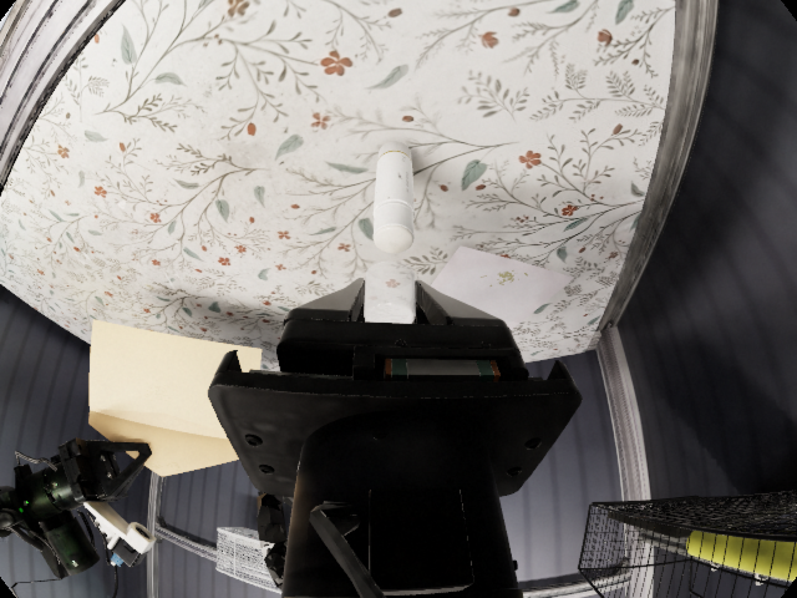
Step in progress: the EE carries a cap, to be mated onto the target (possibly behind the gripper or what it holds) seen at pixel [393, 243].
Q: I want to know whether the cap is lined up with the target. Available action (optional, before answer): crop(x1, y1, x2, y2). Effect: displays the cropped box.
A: crop(330, 220, 460, 350)
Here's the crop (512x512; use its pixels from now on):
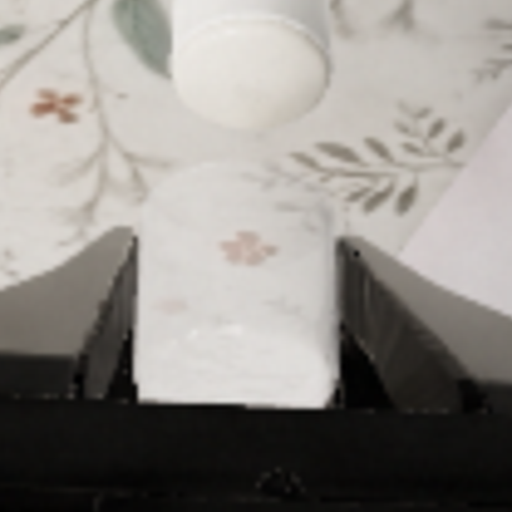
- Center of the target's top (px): (251, 91)
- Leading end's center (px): (238, 219)
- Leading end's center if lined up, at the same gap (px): (250, 217)
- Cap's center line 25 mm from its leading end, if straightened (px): (235, 384)
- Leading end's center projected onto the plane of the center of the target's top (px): (240, 93)
